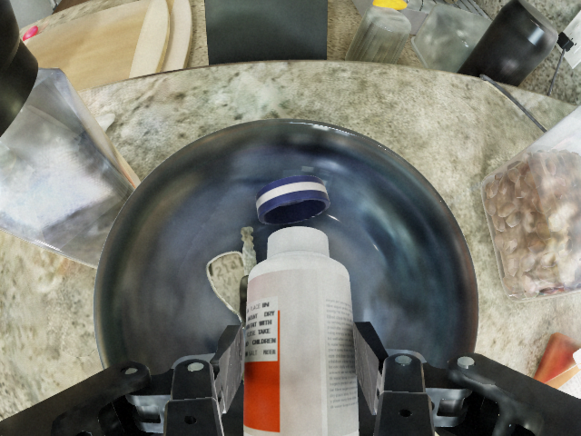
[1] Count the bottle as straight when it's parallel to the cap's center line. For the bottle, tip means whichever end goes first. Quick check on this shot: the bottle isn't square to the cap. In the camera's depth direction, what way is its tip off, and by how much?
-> Away from the camera, 16°
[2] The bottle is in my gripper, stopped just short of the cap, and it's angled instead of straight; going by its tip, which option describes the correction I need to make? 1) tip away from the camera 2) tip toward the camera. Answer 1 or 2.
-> 2
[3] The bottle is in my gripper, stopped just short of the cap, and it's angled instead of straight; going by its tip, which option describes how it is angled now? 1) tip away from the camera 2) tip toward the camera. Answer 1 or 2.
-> 1
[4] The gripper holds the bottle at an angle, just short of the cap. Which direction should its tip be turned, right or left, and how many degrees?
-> Left, 10 degrees
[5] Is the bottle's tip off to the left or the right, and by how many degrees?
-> The right, 10°
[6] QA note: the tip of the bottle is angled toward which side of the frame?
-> Right
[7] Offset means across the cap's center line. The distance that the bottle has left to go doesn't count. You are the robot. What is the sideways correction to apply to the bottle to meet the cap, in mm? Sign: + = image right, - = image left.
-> +1.8 mm
